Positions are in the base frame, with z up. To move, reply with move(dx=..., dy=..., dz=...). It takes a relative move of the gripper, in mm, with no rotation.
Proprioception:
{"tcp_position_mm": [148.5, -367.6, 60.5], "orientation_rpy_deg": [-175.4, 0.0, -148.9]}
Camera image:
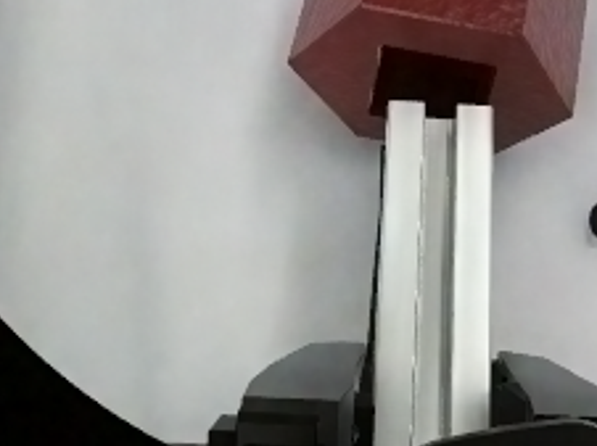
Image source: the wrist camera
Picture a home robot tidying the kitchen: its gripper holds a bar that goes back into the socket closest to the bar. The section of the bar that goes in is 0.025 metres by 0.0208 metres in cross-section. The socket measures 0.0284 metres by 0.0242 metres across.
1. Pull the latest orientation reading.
[-175.4, 0.0, -148.9]
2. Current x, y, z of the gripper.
[148.5, -367.6, 60.5]
